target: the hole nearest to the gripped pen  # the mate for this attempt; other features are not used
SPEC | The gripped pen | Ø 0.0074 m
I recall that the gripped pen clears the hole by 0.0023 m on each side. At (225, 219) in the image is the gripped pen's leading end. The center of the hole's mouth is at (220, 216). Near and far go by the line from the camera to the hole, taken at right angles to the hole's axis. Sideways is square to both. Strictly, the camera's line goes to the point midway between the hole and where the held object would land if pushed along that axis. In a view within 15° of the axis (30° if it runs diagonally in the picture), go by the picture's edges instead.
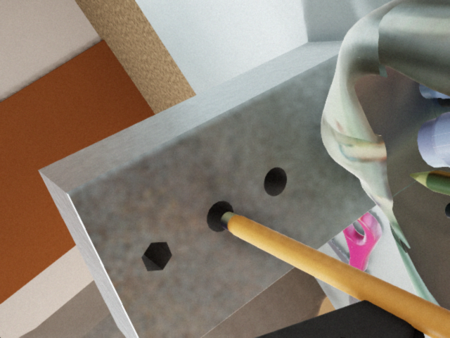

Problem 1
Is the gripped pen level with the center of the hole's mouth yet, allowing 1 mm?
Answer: yes
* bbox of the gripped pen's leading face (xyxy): [218, 210, 232, 227]
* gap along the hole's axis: 1 mm

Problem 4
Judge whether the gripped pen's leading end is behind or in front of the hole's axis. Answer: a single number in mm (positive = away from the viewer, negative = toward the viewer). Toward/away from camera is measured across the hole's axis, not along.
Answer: 2

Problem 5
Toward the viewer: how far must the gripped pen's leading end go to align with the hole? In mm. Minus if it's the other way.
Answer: 2
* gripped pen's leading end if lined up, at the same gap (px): (221, 217)
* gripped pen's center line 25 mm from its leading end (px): (270, 240)
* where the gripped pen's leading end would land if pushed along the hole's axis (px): (224, 218)
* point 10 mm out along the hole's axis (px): (235, 224)
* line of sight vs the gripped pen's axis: 41°

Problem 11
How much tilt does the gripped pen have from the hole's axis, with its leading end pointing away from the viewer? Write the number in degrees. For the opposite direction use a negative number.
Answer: -3

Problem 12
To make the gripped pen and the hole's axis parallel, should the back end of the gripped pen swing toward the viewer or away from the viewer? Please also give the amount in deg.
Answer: toward, 3°
